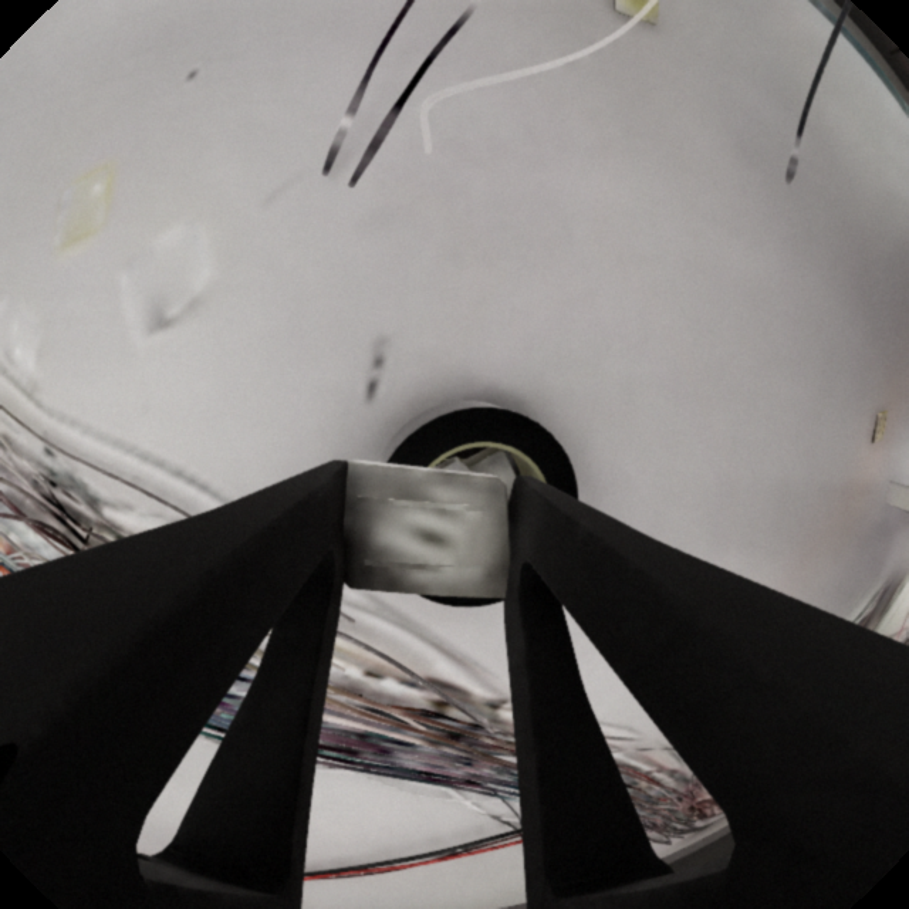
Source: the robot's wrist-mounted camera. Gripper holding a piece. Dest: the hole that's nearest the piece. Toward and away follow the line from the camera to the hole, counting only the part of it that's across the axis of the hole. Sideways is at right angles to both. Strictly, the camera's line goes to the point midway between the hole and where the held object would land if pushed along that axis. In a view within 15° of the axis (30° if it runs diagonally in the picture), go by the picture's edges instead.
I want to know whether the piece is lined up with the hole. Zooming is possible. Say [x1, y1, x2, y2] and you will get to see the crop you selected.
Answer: [190, 220, 700, 730]
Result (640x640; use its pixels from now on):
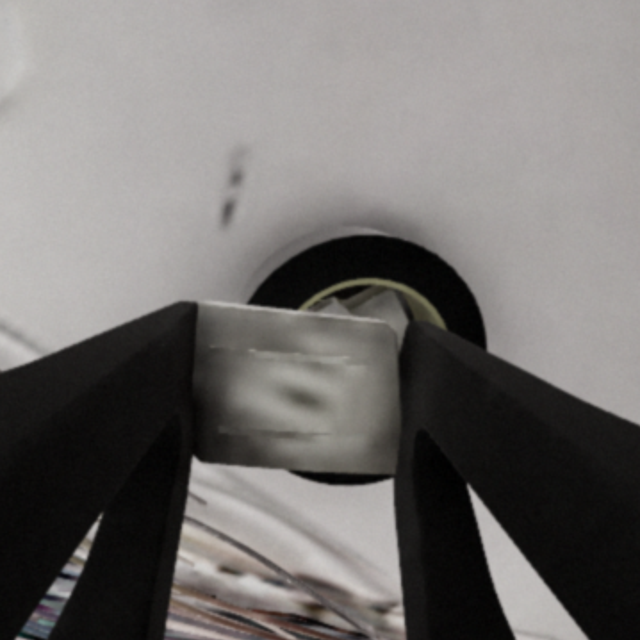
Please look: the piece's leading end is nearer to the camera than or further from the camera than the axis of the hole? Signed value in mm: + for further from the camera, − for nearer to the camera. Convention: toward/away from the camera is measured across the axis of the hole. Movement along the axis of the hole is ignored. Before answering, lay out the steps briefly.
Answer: Leading end at [297, 381], hole at [365, 371]
Gap along the axis ≈ 32.1 mm
Pushed straight in, it lands at [278, 323]
Its miss has a component of 84.3 px nearer to the camera
Scale that way ≈ 4.61 px/mm
Offset = 84.3 / 4.61 = 18.3 mm
Final answer: -18.3
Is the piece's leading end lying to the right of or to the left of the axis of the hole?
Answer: left
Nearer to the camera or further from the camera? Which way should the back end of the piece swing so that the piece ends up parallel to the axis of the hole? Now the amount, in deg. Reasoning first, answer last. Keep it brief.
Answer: Leading end at [297, 381]
10 mm back along its center line: [299, 397]
If it were straight, that would be at [307, 411]
The difference has a component of 15.3 px nearer to the camera
At about 7.48 px/mm, that's 15.3 / 7.48 = 2.0 mm
Its back end leans asin(2.0 / 10) = 12° that way, so its leading end points further from the camera
Final answer: 12° further
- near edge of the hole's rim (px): [325, 295]
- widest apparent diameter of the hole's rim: 176 px
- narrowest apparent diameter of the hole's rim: 159 px
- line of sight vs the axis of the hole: 25°
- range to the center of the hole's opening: 11.0 cm
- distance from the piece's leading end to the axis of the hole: 21.2 mm
